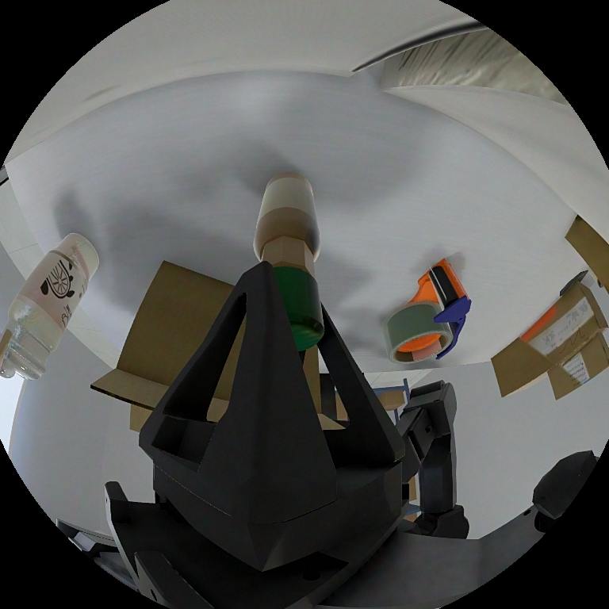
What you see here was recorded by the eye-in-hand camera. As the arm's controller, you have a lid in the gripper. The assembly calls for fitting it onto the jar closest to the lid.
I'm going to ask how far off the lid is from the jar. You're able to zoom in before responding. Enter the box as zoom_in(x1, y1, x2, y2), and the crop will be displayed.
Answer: zoom_in(210, 220, 340, 350)
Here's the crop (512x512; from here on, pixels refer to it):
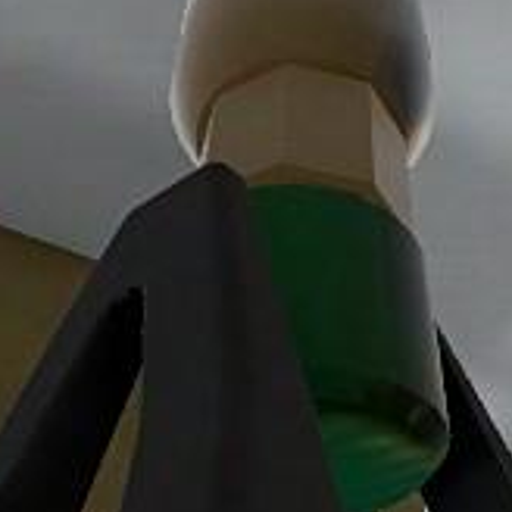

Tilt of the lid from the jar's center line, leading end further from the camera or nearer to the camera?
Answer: nearer

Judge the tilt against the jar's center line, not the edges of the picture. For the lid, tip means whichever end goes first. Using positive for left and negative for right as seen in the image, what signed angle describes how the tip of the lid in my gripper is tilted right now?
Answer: 3°

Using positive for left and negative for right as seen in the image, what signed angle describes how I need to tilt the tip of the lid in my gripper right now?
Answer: -3°

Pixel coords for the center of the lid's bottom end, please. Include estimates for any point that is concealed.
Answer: (288, 283)

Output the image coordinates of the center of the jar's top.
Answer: (297, 252)

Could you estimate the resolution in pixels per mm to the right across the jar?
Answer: 8.7

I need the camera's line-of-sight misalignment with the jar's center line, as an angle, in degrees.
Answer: 46

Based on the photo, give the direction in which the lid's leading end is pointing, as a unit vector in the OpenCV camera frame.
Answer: [-0.07, -0.82, 0.56]

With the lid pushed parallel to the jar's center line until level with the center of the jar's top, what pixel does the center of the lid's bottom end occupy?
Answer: (289, 250)
